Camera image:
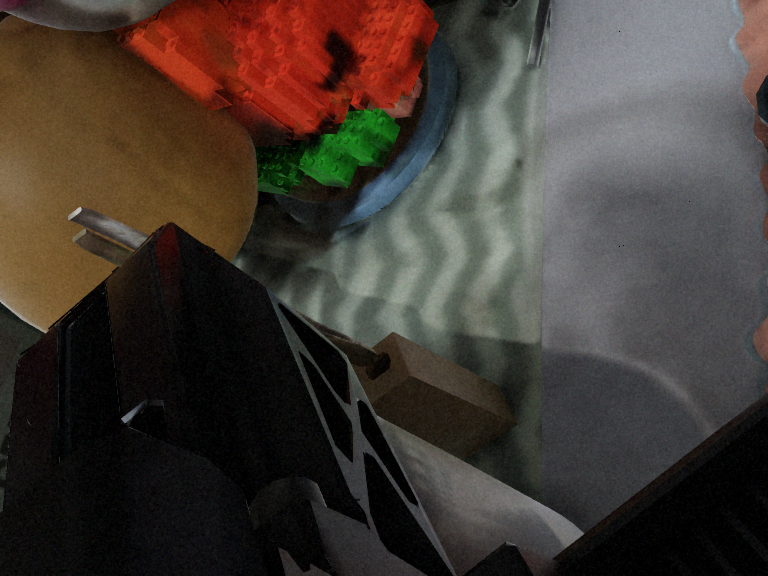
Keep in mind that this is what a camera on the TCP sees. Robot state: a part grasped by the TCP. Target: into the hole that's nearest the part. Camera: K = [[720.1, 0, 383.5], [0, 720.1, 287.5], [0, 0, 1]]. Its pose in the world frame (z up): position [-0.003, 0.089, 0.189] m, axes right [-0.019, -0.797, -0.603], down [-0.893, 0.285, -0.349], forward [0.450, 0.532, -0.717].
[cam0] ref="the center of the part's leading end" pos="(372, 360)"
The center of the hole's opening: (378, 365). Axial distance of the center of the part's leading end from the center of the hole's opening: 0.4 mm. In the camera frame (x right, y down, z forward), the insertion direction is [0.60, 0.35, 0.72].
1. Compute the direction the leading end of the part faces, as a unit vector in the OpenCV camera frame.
[0.44, 0.30, 0.85]

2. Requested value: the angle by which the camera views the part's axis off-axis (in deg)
30°

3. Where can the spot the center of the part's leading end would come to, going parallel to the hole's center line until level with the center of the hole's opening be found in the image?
(373, 361)

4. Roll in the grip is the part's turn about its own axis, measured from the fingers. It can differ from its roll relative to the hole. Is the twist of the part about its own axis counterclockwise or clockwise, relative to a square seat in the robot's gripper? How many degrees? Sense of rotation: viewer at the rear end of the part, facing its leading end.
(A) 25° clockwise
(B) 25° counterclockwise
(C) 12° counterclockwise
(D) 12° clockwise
D

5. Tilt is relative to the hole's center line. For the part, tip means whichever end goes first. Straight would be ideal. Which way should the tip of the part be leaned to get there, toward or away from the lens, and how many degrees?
Toward the lens, 12°

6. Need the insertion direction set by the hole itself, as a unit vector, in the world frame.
[0.00, 0.00, -1.00]

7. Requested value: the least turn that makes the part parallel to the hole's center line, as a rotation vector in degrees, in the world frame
[-11, 6, 0]

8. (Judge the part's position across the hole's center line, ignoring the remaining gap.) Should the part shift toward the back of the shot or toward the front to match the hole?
Toward the front

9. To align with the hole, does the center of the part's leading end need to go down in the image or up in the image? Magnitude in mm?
down, 0.5 mm

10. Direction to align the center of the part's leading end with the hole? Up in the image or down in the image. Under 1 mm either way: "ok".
ok
